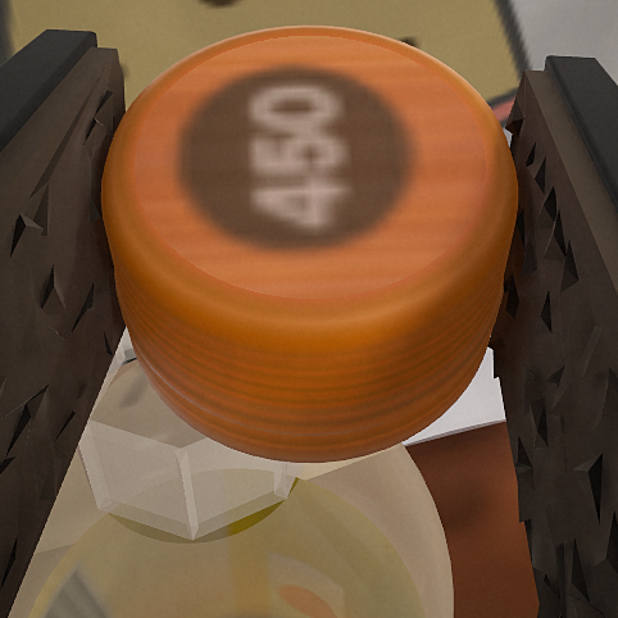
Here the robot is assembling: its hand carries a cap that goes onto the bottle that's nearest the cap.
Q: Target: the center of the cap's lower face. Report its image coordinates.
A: (312, 295)

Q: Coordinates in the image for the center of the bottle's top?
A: (185, 340)

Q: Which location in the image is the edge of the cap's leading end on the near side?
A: (330, 464)

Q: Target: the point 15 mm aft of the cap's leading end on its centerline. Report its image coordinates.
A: (311, 186)

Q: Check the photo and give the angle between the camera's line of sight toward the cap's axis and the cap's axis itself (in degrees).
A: 34 degrees

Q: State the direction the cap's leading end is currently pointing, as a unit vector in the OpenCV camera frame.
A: [-0.04, 0.62, 0.79]

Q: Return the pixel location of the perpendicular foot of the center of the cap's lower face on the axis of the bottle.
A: (176, 270)

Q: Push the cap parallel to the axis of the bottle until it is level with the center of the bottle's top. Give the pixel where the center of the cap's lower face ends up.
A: (310, 364)

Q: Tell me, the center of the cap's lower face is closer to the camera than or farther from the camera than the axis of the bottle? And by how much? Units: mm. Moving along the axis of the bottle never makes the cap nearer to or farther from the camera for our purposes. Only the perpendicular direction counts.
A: closer, 3.9 mm

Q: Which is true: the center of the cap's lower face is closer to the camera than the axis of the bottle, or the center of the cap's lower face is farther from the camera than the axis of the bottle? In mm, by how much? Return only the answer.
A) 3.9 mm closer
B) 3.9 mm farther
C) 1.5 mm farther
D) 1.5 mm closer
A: A

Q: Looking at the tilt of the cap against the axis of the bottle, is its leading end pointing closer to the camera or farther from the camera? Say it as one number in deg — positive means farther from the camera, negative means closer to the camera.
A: 5

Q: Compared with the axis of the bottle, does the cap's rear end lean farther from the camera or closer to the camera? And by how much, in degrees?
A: closer, 5 degrees

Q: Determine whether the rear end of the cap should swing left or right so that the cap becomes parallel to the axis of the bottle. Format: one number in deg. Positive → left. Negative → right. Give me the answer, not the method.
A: -1
